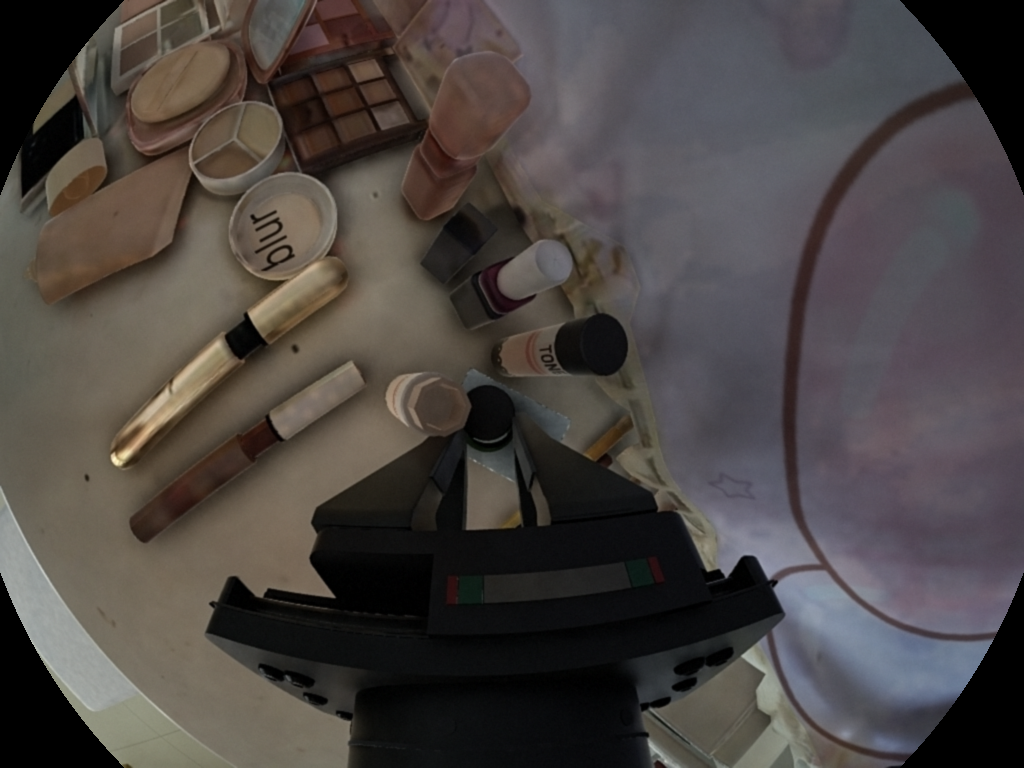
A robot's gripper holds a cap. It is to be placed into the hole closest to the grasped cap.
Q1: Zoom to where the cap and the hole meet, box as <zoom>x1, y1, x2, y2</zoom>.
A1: <zoom>440, 350, 570, 480</zoom>
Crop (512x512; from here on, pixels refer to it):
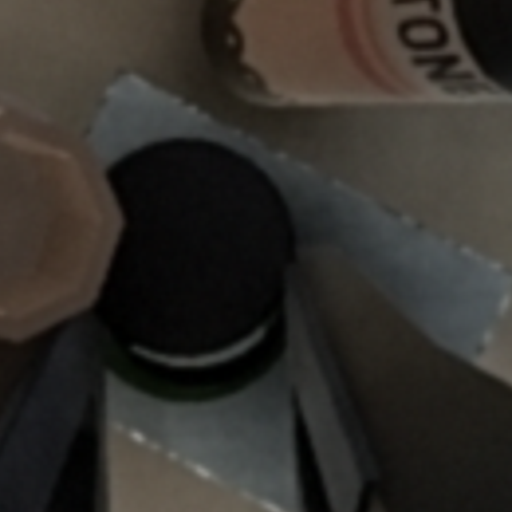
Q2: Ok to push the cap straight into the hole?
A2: Not yet. Swing the cap's rear end 3 degrees to the left and 5 degrees toward the bottom of the picture, pivoting on its leading end. Shift the cap 2.2 mm toward the bottom of the picture. Then slide it straight in.
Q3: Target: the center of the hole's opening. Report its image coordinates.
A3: [187, 289]
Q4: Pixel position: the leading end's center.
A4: [191, 267]
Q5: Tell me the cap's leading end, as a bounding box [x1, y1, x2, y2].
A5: [91, 169, 290, 366]
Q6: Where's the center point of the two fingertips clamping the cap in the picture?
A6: [193, 308]
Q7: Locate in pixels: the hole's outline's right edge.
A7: [291, 289]
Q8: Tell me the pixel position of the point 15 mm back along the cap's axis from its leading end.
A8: [183, 247]
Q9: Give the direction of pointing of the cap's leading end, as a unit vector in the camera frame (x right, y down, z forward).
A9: [-0.02, 0.21, 0.98]
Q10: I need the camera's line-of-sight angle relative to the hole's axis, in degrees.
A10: 6 degrees
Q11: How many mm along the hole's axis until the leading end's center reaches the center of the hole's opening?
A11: Can't tell exactly from nearly end-on: roughly 0 to 5 mm. A side view would help.
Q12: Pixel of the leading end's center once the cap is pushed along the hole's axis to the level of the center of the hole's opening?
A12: [192, 267]
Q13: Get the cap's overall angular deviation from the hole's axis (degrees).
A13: 6 degrees
